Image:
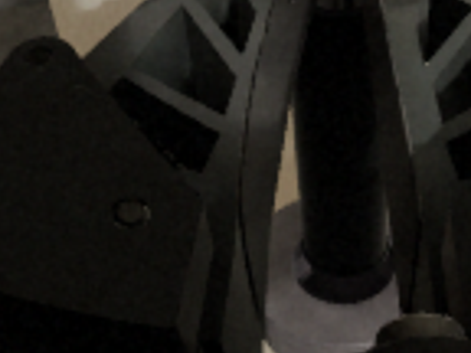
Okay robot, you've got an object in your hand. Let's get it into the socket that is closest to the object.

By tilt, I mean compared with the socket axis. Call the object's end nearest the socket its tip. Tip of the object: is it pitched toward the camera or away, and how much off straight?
Toward, 5°
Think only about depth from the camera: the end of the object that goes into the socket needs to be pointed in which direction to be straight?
Away from the camera
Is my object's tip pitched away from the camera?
No.
